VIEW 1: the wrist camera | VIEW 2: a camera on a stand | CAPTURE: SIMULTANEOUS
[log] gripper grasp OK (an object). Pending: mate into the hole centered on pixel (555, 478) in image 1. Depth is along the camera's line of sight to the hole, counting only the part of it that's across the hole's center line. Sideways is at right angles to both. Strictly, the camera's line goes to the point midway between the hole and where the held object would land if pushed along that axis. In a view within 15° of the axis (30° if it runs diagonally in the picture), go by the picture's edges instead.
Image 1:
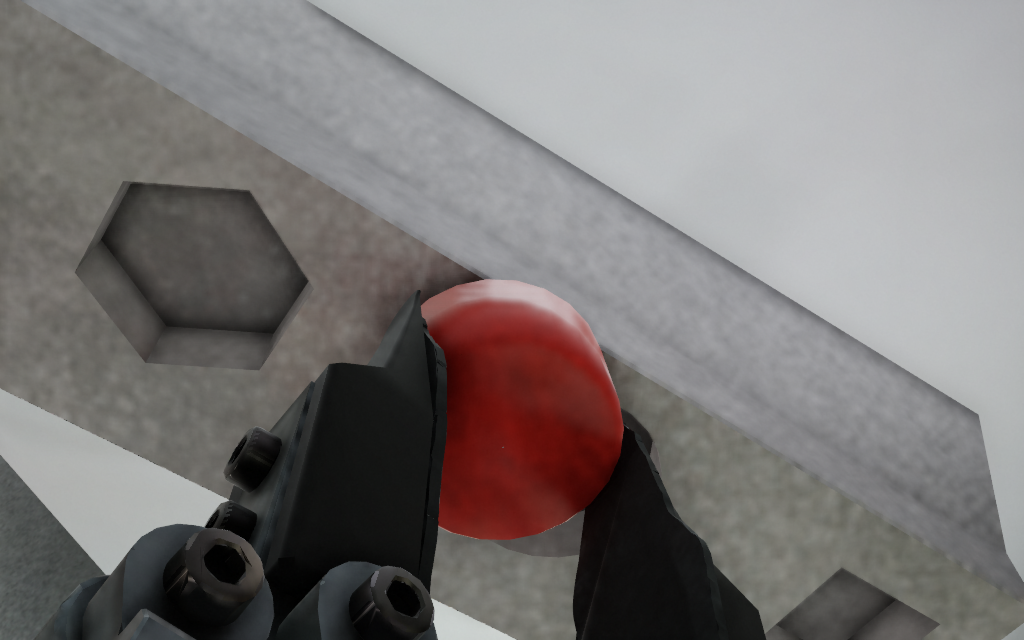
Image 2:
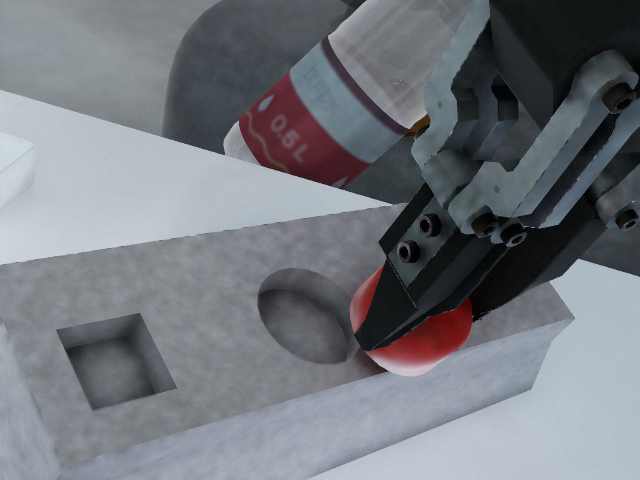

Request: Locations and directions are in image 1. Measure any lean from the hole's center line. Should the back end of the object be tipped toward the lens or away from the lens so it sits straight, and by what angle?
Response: Away from the lens, 6°
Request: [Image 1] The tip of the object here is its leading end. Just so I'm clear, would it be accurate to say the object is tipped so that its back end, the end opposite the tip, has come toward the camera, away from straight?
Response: Yes
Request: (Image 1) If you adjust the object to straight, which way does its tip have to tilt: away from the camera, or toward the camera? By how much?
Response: Toward the camera, 6 degrees
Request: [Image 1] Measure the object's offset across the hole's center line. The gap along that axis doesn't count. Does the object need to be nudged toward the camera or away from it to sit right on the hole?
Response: Away from it
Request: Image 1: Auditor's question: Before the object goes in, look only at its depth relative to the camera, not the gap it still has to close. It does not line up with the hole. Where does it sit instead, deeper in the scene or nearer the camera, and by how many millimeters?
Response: Nearer the camera, 22 mm
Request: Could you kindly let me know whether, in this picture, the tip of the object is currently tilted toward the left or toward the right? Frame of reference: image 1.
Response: The tip is tilted toward the left.
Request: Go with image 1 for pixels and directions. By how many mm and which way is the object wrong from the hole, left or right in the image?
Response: 9 mm left
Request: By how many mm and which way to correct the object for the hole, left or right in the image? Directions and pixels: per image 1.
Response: 9 mm right
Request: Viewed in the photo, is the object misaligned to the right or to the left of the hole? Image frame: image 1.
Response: Left
